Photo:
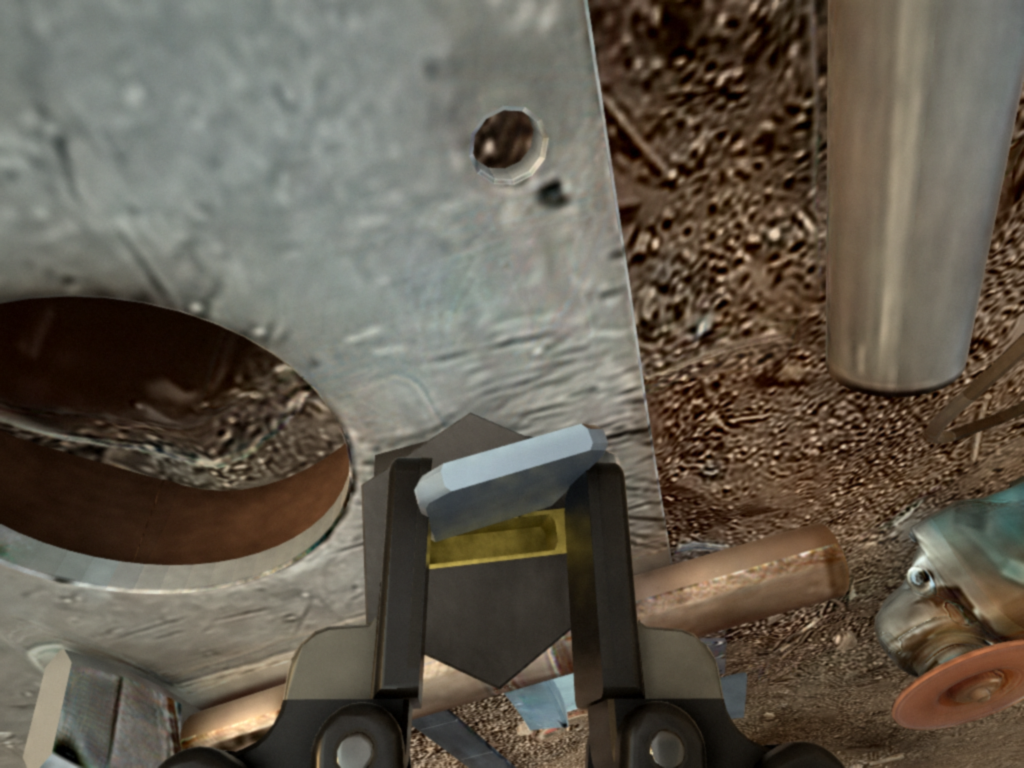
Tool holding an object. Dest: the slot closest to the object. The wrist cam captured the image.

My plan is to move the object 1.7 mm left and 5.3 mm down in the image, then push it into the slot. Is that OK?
Not yet. Tilt the object's rear end 4° up in the image, pivoting on its leading end. Roll it 11° clockwise, as seen from its rear end. Then make that move, and push it straight in.

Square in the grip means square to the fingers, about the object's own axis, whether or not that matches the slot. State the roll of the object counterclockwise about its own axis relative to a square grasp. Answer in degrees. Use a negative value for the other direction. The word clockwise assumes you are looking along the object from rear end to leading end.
+18
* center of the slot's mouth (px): (483, 539)
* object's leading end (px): (491, 515)
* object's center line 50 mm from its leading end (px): (510, 474)
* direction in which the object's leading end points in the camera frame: [-0.09, 0.32, 0.94]
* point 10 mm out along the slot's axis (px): (486, 532)

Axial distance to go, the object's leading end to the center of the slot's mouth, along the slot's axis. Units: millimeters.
Hard to tell when looking along the axis: probably 0 to 6 mm. A side view would help.
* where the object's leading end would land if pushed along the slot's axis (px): (491, 516)
